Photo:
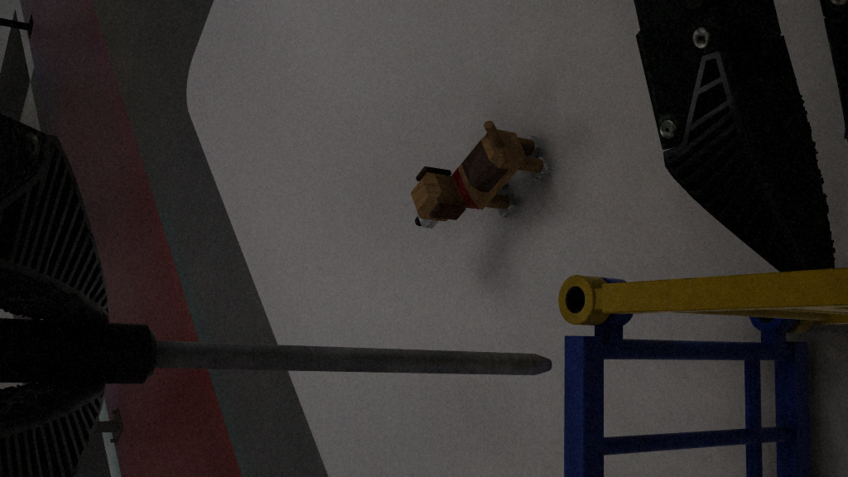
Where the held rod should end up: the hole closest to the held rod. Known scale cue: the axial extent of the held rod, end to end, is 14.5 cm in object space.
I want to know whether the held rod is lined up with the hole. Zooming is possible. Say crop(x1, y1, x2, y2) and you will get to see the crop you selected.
crop(410, 227, 660, 477)
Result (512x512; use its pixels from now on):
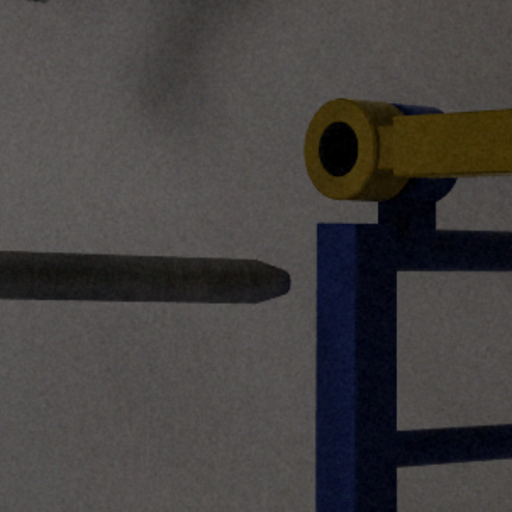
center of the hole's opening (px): x=338, y=149
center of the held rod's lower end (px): x=283, y=282
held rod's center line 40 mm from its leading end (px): x=30, y=275
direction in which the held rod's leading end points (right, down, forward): [0.86, 0.09, 0.50]
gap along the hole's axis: 0.62 cm
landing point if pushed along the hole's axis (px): x=316, y=282
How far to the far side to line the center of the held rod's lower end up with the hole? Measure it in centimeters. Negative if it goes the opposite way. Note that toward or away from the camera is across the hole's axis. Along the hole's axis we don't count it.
-0.39
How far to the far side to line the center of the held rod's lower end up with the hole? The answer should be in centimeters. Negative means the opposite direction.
-0.39
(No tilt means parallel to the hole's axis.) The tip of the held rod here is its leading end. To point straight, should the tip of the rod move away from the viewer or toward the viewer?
away
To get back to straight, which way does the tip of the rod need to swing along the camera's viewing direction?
Away from the camera
